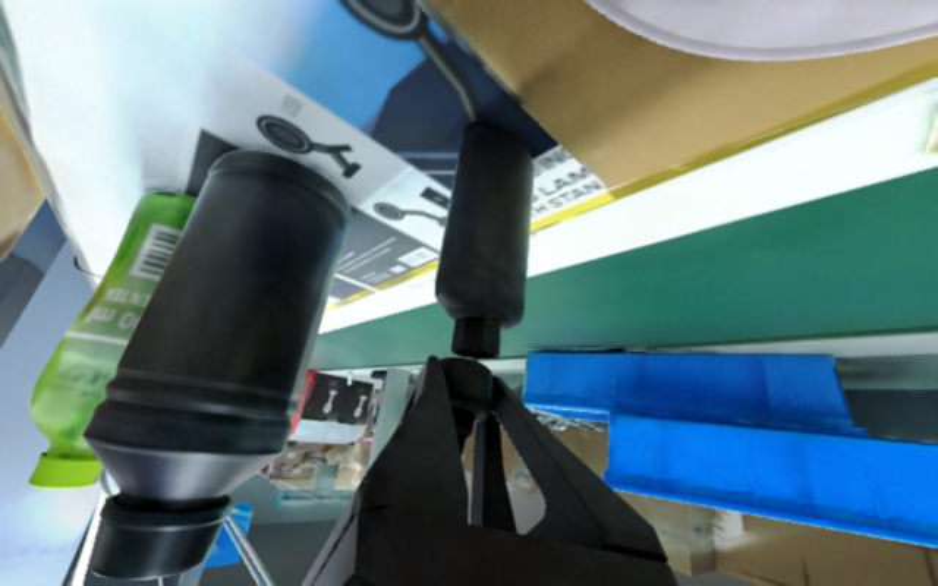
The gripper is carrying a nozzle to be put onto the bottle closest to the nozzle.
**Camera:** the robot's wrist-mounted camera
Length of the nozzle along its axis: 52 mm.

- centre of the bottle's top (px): [475, 354]
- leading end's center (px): [460, 373]
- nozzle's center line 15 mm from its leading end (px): [456, 408]
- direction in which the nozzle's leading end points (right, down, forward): [0.10, -0.75, 0.65]
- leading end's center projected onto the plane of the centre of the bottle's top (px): [463, 352]
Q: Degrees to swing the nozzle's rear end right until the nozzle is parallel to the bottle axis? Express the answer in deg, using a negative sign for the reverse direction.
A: -1
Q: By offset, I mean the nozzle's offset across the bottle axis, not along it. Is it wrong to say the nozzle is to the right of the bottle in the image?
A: Yes
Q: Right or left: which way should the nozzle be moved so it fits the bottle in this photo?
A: right
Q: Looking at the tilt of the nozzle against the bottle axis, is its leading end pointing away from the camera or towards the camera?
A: away
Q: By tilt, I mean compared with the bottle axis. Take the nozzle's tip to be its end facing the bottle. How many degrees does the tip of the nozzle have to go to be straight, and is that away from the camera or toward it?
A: 20°, toward the camera
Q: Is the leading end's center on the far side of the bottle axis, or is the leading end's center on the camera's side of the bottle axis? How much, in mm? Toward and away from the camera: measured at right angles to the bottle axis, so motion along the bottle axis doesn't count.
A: Can't tell exactly from this view: probably between 3.0 mm to the camera's side and 11.0 mm to the far side. I'd look again from closer, or from another side.
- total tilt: 20 degrees
